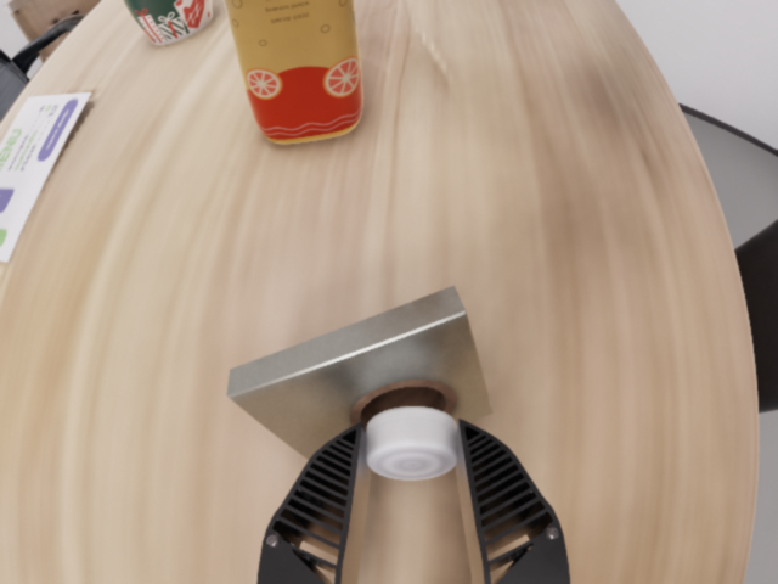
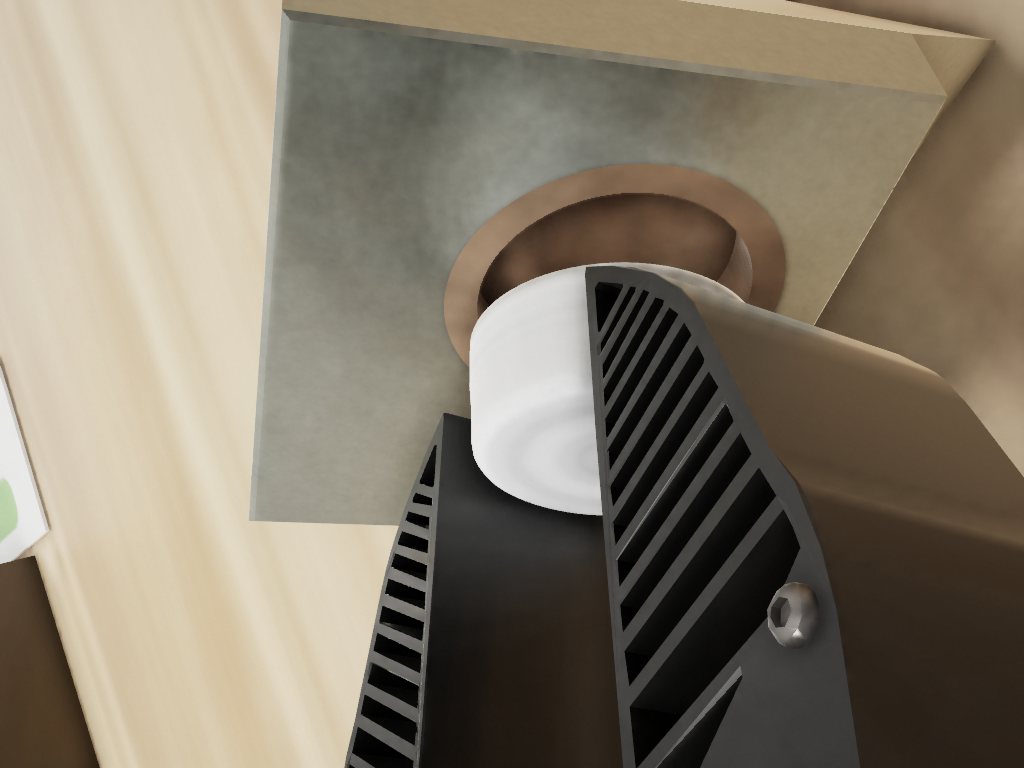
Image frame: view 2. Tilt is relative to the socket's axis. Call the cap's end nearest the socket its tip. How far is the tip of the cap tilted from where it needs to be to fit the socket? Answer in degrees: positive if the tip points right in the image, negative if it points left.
+8.1°
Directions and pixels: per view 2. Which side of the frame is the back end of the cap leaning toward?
Left
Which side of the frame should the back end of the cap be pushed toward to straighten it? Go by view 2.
Right
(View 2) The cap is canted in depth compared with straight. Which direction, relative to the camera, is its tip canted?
Toward the camera
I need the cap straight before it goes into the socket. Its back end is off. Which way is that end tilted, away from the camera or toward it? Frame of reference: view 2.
Away from the camera.
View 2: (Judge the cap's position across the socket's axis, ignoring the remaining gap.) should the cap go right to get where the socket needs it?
yes
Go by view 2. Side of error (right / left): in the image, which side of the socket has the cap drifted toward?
Left
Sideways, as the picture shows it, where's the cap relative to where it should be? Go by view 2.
Too far left
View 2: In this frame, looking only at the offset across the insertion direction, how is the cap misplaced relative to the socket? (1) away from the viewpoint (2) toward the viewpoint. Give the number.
2
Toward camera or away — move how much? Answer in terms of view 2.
2.4 mm away from the camera.
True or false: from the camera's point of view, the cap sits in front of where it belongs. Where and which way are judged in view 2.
True
